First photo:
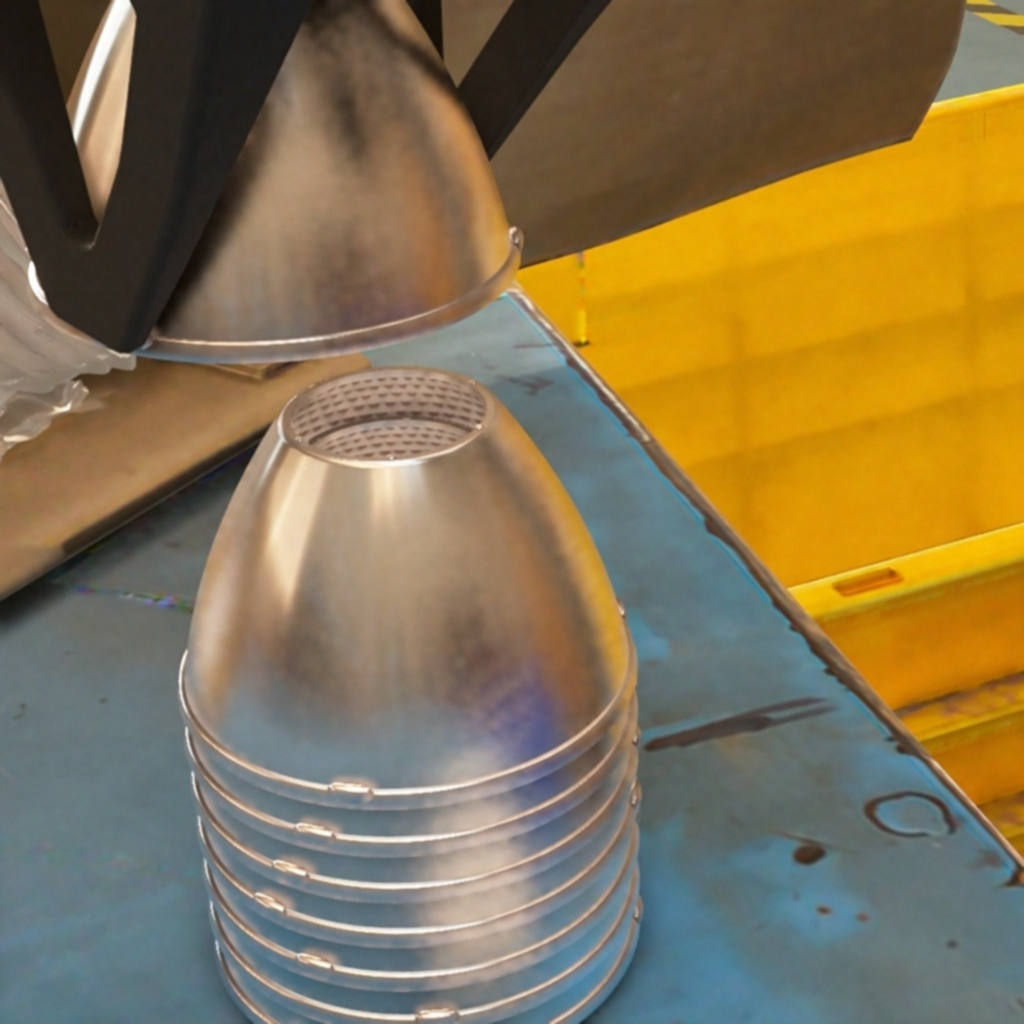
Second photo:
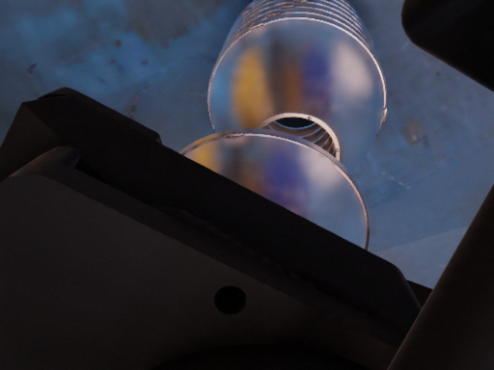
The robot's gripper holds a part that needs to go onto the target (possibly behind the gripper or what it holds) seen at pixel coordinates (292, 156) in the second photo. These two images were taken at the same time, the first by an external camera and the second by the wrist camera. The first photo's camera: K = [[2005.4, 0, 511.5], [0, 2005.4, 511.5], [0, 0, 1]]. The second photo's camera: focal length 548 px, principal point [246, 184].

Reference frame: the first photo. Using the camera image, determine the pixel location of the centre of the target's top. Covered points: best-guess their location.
[388, 411]
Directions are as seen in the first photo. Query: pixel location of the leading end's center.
[276, 266]
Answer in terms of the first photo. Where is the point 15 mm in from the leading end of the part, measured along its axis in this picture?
[268, 167]
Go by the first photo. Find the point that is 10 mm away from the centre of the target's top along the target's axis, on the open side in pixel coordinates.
[383, 348]
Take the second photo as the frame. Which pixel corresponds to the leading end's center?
[257, 228]
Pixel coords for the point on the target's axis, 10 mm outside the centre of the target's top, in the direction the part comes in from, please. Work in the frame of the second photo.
[291, 171]
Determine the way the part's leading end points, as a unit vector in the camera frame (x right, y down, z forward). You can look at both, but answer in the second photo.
[0.12, -0.51, 0.85]
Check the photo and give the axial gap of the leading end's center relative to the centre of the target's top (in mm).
18
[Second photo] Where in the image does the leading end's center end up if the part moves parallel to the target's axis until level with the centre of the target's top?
[261, 198]
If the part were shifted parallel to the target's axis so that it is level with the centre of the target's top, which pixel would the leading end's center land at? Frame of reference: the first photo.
[288, 379]
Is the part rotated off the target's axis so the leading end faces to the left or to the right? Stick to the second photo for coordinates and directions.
right
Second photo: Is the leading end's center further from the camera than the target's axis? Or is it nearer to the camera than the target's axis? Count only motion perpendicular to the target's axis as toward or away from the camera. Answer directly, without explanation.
further
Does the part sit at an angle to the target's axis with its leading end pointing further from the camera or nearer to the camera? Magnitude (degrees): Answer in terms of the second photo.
1 degree further
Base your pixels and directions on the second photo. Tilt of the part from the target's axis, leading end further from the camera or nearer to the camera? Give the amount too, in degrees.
1 degree further
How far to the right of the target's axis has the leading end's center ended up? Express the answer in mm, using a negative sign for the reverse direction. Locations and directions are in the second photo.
-9
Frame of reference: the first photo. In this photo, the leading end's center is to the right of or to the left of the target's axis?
left
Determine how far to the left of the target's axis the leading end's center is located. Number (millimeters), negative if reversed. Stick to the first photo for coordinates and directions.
+14
